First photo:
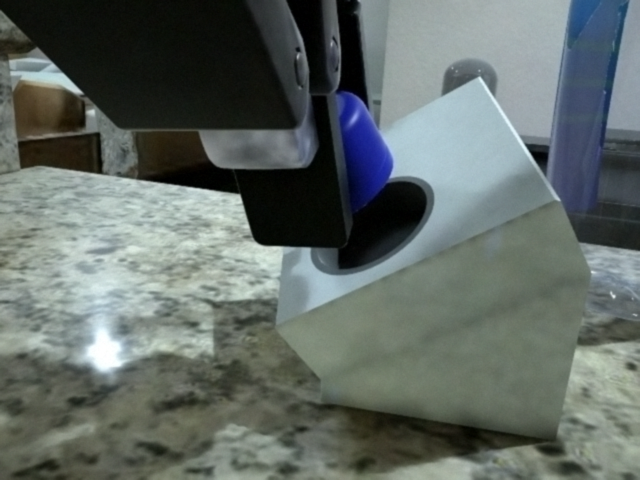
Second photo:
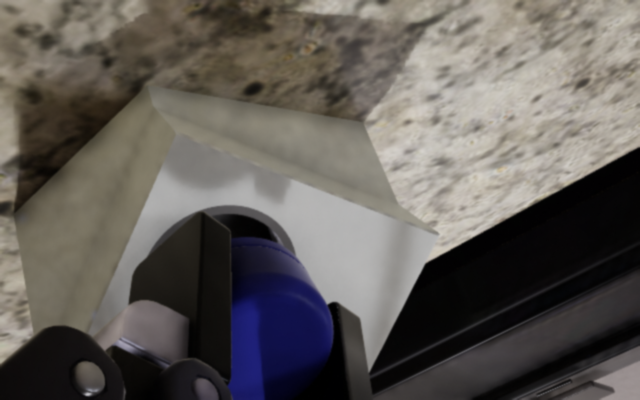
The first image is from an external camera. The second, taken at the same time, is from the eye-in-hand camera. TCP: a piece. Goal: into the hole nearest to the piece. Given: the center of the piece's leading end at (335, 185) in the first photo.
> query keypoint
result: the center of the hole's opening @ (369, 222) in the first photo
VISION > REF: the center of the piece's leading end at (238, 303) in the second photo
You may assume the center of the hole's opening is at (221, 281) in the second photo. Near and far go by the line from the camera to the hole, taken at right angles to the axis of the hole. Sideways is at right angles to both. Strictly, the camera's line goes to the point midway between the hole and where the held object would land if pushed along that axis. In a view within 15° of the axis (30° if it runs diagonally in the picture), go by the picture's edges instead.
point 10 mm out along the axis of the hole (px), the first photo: (350, 194)
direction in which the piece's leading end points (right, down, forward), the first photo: [0.46, 0.70, 0.55]
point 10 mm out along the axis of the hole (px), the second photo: (234, 301)
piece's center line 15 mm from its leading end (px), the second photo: (256, 344)
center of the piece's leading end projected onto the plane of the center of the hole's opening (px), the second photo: (218, 273)
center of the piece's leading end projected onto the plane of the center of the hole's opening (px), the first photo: (364, 228)
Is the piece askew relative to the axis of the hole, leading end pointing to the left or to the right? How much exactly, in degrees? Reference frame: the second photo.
right, 5 degrees
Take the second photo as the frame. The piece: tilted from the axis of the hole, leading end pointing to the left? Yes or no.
no
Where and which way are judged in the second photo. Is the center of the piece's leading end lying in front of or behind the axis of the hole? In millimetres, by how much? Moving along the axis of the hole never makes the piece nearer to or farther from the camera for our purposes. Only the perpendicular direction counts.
in front, 2.0 mm
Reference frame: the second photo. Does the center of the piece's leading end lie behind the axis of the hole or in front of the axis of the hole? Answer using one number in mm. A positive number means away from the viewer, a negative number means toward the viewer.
-2.0
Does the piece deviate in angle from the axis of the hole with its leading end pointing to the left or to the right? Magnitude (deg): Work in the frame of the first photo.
left, 3 degrees
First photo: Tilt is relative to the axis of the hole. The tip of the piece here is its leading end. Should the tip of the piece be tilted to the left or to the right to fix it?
The tip should be tilted to the right.
